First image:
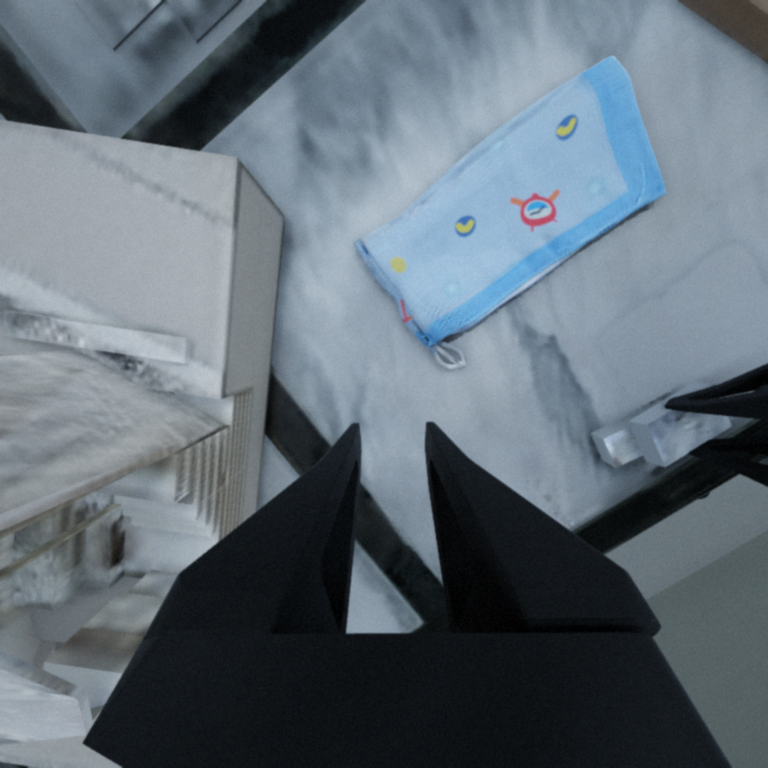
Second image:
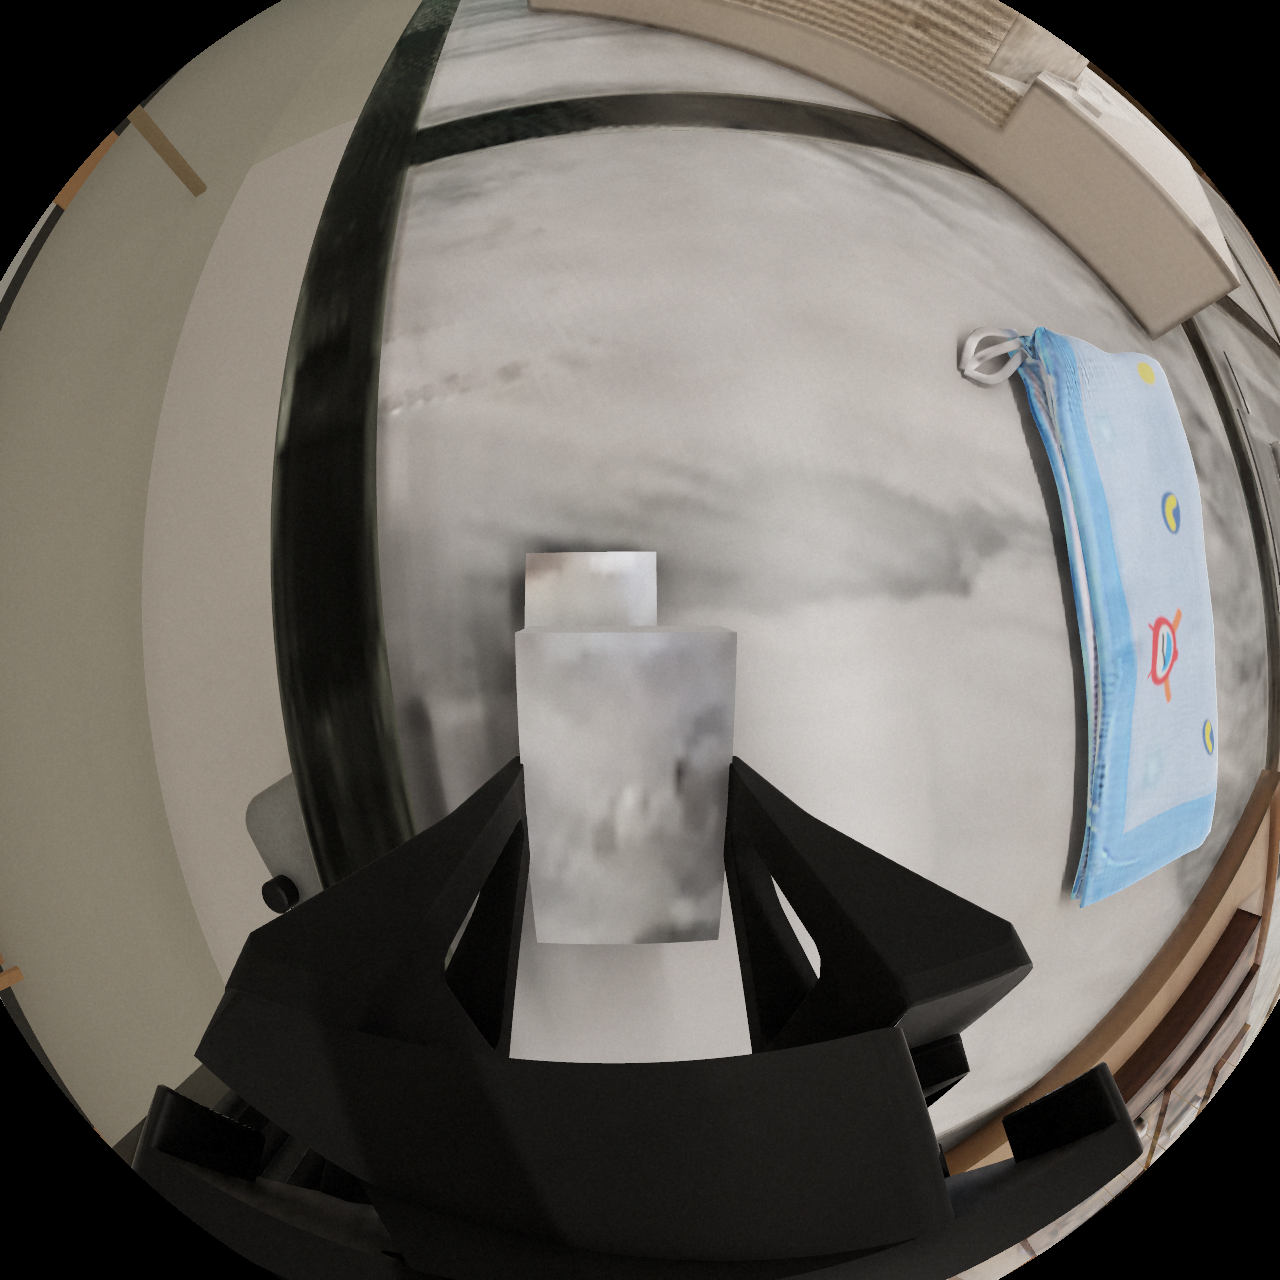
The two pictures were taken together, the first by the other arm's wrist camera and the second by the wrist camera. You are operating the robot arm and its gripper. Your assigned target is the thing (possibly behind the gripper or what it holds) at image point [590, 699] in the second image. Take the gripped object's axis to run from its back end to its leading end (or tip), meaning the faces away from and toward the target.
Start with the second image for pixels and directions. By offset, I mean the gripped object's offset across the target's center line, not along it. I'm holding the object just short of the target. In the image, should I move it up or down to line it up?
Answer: up
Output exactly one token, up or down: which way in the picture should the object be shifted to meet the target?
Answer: up
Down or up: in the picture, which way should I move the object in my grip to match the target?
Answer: up
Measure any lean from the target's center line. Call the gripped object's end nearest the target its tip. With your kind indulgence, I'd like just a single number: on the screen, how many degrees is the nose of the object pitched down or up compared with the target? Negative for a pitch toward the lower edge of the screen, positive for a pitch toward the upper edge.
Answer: +9°
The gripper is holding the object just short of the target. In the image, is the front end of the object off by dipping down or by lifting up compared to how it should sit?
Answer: up
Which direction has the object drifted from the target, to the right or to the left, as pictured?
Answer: It has drifted to the right.
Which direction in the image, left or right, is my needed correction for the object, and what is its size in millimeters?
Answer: Left, 9.2 mm
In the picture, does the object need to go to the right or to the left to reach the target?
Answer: It needs to go to the left.
